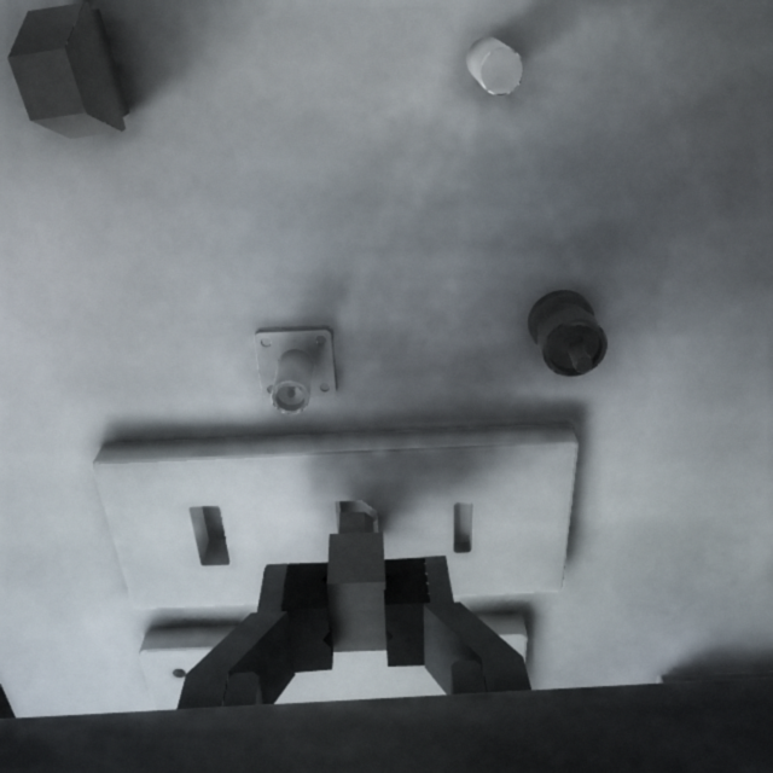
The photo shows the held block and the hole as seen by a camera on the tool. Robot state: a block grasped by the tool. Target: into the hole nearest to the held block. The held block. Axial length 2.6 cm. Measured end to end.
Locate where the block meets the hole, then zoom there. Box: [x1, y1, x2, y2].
[270, 450, 460, 640]
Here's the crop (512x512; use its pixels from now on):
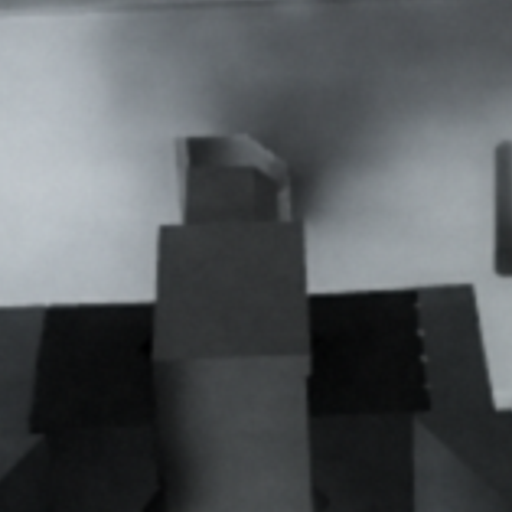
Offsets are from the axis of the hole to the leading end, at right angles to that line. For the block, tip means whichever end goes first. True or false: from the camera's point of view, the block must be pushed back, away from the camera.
True
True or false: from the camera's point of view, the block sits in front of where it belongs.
True
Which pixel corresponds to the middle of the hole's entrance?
[234, 215]
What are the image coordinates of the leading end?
[234, 236]
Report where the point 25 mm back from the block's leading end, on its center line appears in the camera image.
[235, 445]
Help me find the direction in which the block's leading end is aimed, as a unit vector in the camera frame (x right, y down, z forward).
[-0.04, -0.50, 0.87]
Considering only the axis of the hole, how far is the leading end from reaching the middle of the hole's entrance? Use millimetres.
4.6 mm
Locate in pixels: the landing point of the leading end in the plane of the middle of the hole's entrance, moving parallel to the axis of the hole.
[235, 203]
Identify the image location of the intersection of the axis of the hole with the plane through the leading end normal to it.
[234, 249]
